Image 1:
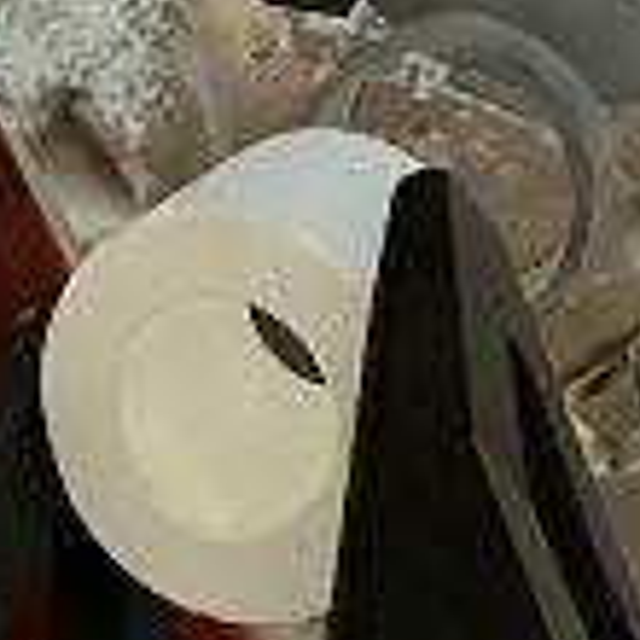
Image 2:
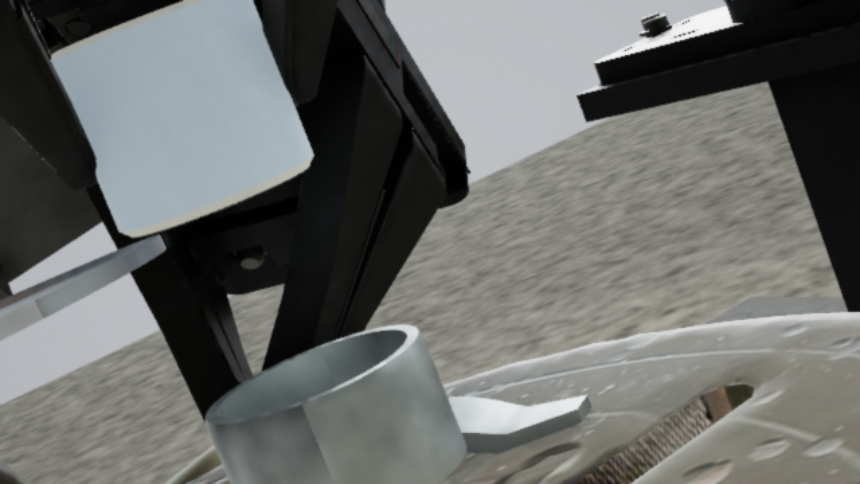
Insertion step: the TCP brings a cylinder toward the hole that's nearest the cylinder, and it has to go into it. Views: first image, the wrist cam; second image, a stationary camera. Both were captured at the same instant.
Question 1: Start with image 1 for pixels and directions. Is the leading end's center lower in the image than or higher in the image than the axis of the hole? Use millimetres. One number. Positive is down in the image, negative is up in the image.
2
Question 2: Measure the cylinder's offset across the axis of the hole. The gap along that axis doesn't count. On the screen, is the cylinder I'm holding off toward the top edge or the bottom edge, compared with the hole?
bottom
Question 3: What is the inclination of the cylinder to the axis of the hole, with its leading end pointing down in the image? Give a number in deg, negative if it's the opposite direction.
0
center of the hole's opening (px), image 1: (433, 191)
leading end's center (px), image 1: (335, 292)
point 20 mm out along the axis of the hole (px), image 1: (392, 236)
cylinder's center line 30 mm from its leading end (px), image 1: (230, 406)
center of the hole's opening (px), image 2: (312, 372)
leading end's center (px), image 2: (220, 201)
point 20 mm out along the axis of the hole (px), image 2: (268, 265)
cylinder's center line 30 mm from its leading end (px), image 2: (151, 31)
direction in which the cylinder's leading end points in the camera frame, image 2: [0.36, 0.92, 0.16]
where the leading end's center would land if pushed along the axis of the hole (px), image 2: (295, 381)
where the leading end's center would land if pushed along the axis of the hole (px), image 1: (413, 208)
